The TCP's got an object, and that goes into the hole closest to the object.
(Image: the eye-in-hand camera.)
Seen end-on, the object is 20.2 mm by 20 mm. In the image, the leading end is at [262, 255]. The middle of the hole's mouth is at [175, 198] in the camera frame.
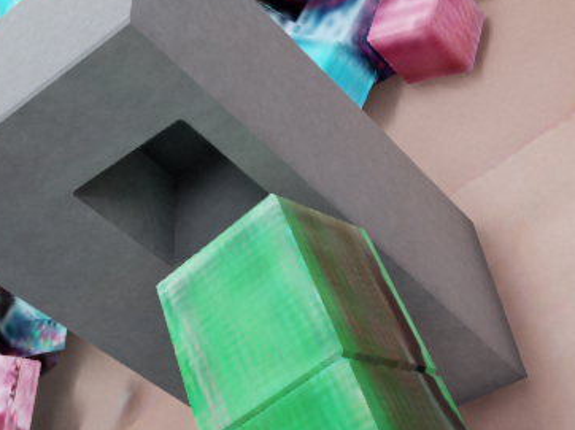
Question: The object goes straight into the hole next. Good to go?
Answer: No. Swing the object's tail end 17° left and 11° towards the camera, pivoting on its leading end. Turn it 4° clockwise, as seen from its tail end. Move the object 11.7 mm left and 6.5 mm away from the camera. Then slide it straight in.
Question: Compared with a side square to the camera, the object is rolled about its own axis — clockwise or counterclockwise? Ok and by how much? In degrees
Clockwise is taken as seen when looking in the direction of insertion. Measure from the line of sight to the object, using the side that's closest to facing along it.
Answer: counterclockwise, 30°
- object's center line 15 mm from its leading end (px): [307, 367]
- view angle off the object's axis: 63°
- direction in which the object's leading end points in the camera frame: [-0.29, -0.68, 0.67]
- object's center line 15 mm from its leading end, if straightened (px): [269, 360]
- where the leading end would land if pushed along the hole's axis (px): [256, 165]
